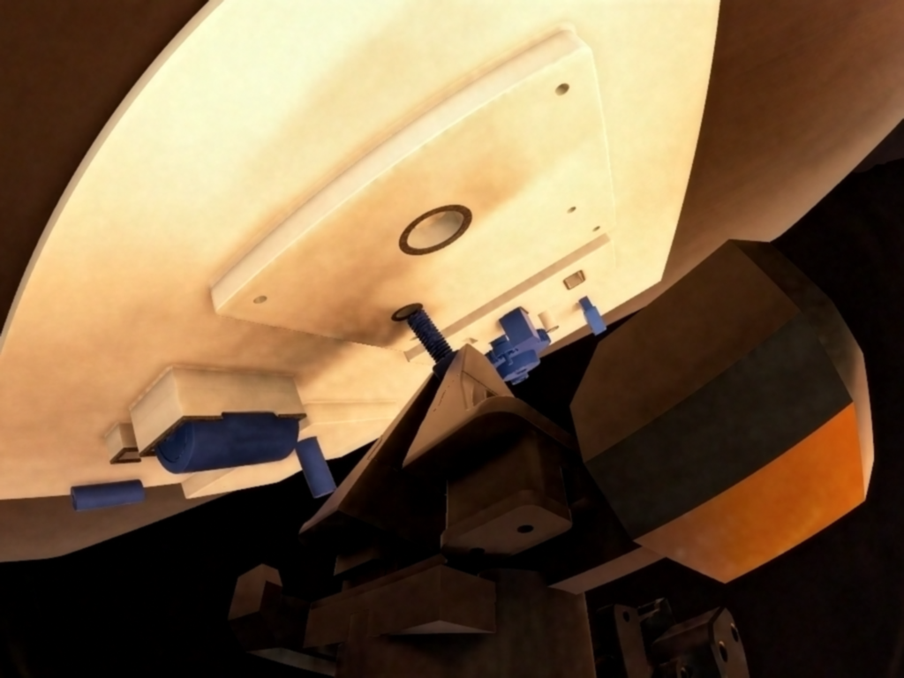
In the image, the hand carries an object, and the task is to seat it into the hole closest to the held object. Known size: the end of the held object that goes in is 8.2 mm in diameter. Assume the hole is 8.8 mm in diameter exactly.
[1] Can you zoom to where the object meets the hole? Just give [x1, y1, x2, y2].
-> [380, 290, 480, 390]
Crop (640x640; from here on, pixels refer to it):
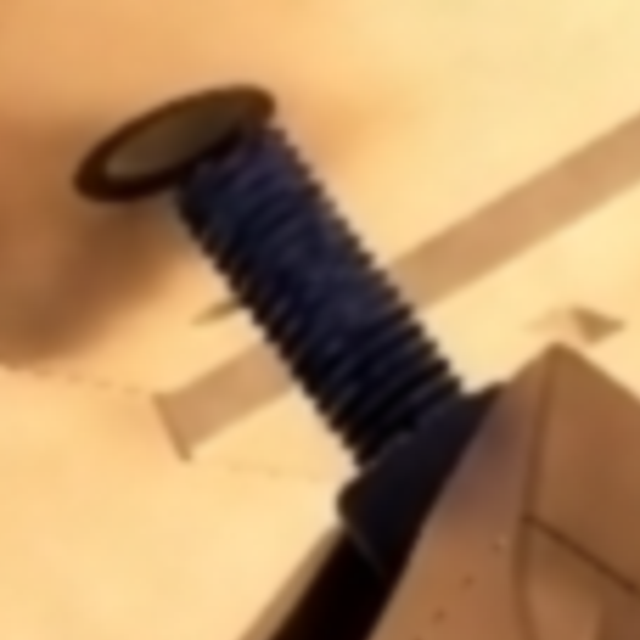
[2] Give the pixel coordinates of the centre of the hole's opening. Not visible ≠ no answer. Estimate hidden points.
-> x=175, y=145
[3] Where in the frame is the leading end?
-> x=226, y=166
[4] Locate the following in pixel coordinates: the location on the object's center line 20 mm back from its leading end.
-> x=420, y=444
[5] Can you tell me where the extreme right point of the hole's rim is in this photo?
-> x=245, y=113
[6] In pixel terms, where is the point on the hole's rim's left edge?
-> x=106, y=177
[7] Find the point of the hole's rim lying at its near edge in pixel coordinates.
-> x=163, y=119
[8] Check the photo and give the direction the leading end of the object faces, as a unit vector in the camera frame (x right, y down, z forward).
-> [-0.57, -0.80, 0.16]
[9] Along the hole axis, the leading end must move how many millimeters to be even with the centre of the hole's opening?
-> 1.8 mm
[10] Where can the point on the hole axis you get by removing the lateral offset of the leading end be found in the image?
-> x=187, y=172
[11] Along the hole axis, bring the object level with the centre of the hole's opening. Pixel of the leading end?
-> x=214, y=140
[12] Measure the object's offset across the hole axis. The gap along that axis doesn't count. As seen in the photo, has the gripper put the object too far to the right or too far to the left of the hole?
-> It has put it too far to the right.
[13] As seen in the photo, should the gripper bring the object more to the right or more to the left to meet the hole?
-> It should bring it more to the left.
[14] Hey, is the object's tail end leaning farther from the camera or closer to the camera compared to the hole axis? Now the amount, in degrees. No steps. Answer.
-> Farther, 6°
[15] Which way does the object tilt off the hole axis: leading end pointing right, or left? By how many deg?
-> Left, 10°
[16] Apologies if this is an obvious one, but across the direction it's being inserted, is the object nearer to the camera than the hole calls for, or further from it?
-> further
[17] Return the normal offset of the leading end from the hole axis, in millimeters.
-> 2.8 mm
